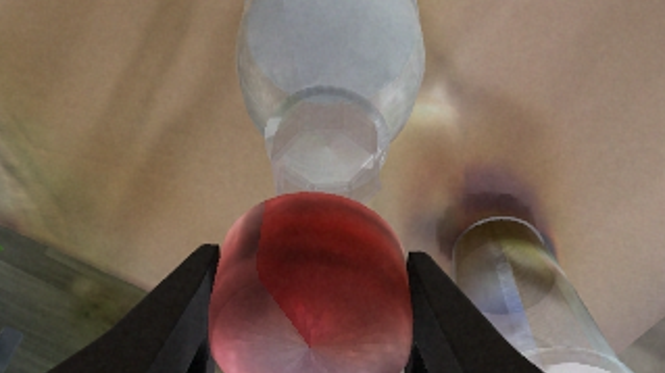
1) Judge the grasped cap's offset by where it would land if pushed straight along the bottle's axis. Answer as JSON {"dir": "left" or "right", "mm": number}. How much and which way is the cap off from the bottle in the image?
{"dir": "left", "mm": 1.9}

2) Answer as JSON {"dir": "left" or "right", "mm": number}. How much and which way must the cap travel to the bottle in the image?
{"dir": "right", "mm": 1.9}

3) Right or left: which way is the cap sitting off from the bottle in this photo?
left

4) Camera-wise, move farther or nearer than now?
Farther
